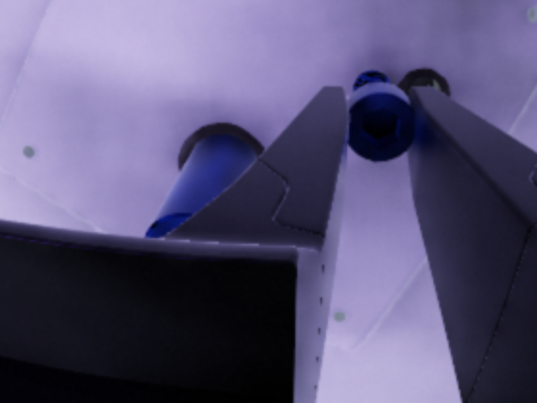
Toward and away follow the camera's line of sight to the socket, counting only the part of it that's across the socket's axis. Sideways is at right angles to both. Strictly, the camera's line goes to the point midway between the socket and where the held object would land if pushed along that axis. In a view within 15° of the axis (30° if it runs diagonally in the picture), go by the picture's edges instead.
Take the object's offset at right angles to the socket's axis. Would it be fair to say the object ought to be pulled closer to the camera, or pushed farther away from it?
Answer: pushed
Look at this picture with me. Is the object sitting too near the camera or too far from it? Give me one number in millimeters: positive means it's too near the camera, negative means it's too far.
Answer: +8.4 mm
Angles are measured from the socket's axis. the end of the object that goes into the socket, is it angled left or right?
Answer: right
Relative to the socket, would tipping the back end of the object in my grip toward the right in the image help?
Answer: Yes
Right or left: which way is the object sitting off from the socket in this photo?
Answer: left
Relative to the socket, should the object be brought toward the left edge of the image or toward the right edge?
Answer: It should be brought toward the right edge.
